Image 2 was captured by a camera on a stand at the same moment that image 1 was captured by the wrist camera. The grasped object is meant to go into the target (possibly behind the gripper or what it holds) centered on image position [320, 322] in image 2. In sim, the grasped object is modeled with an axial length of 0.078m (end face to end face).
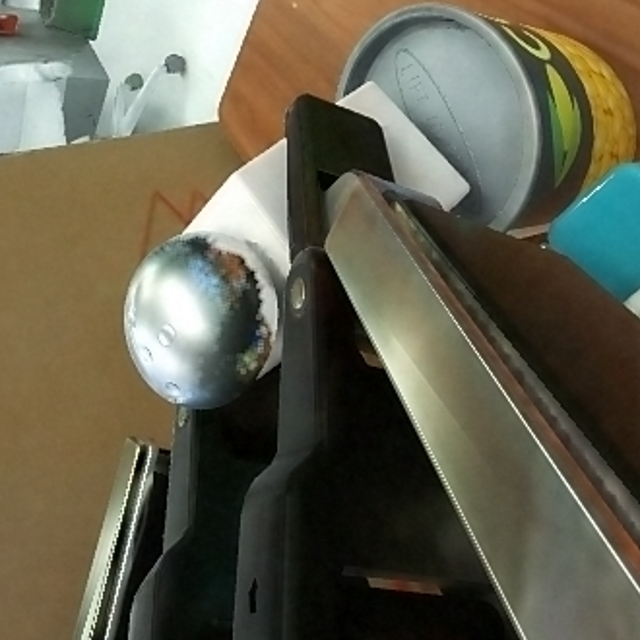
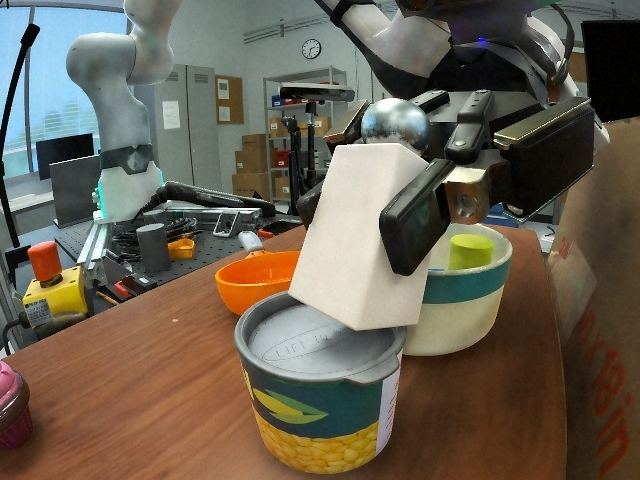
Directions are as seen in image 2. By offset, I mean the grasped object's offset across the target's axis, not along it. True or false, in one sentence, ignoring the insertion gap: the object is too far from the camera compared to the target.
False, it is not too far from the camera.
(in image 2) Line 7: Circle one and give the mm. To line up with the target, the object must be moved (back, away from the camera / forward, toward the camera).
Back, away from the camera, 6 mm
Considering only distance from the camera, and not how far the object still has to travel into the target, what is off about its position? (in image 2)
It is too close to the camera
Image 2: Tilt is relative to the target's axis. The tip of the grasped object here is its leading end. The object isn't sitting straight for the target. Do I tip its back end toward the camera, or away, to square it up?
Toward
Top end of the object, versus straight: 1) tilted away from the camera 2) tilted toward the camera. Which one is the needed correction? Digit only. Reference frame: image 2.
2
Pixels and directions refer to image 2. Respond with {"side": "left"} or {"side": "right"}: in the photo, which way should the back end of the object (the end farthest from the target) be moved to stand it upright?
{"side": "left"}
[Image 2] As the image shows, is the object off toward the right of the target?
Yes
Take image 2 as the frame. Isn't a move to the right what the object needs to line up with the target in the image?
No
